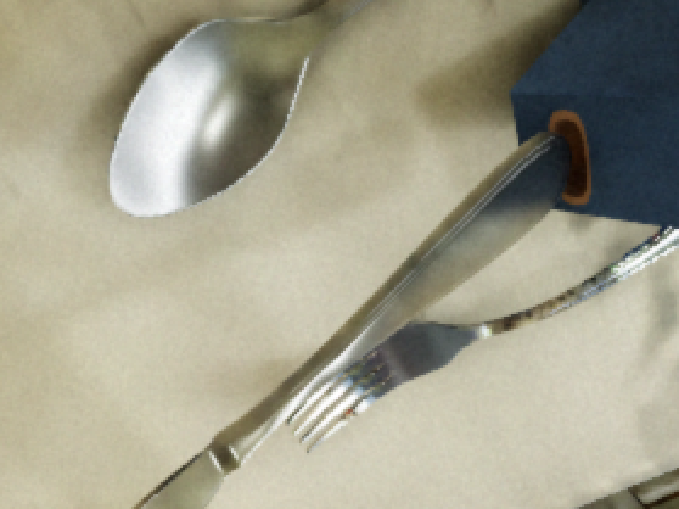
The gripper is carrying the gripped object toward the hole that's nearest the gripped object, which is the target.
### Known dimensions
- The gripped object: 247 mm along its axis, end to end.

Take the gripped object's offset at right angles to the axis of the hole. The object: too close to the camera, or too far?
Too close
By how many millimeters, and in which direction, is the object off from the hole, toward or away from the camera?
5.3 mm toward the camera
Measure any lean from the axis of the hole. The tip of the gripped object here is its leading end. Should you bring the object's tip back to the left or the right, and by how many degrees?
The left, 7°
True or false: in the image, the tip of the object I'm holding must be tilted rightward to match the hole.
False
